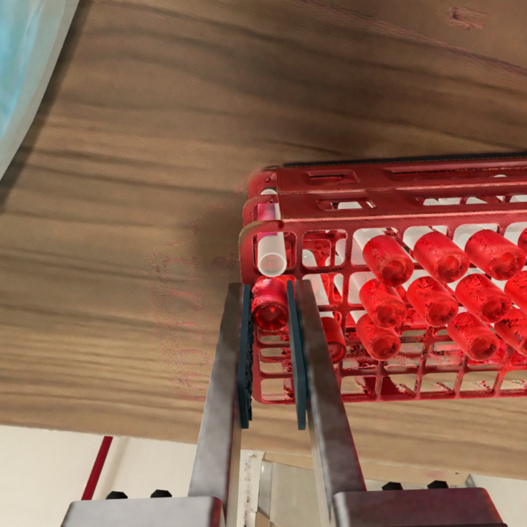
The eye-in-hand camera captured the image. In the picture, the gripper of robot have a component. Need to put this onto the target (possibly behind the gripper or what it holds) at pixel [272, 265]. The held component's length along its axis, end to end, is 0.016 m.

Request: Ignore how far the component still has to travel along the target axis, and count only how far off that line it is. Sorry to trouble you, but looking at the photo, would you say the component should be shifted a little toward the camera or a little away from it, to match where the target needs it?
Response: toward
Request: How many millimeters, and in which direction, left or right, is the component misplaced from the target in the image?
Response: 1 mm, left
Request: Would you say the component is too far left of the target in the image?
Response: Yes
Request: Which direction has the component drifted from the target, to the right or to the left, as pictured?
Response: It has drifted to the left.
